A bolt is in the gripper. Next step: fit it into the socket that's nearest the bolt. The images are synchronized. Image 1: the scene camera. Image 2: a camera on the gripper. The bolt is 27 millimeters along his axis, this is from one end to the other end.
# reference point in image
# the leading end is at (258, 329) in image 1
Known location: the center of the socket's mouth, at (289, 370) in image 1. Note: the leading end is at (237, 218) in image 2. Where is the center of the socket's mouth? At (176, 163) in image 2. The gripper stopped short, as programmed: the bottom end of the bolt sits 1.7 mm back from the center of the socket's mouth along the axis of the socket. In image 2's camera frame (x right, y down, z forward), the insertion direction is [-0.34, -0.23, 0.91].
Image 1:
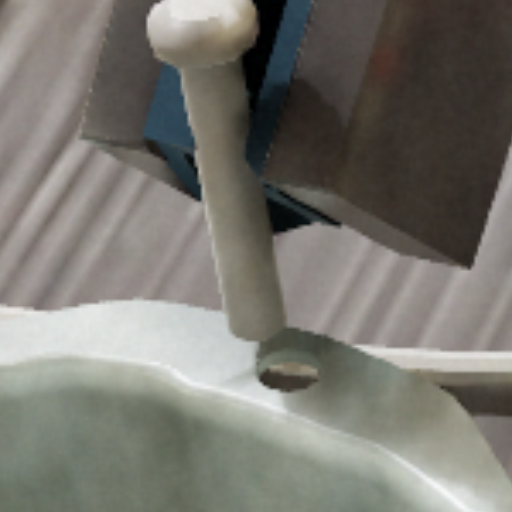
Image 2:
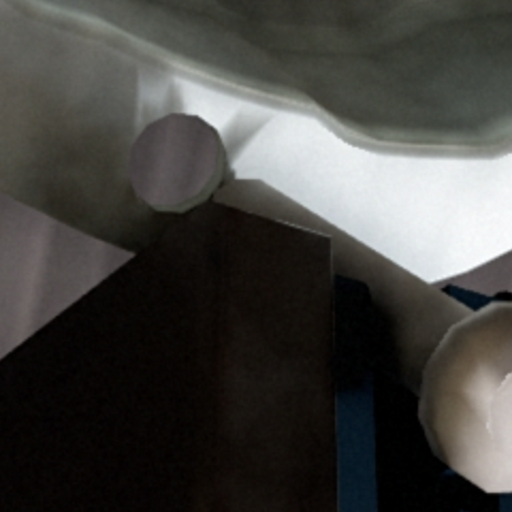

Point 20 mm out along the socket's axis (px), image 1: (275, 137)
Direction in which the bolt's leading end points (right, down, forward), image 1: [0.17, 0.78, 0.61]
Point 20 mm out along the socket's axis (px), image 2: (330, 294)
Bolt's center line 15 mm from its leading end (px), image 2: (386, 315)
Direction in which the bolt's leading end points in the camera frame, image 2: [-0.42, -0.23, 0.88]
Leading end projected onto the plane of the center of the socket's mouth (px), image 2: (225, 208)
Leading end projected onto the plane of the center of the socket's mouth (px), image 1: (259, 347)
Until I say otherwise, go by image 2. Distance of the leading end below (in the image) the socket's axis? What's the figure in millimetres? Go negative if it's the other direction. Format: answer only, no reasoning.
+2.4
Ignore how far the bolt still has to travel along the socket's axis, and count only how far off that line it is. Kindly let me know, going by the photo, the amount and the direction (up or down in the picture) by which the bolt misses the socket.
Down, 2.4 mm
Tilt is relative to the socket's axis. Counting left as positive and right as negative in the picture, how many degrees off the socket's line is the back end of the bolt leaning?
-5.3°
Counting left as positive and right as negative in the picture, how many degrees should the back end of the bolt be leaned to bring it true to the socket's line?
5.3°
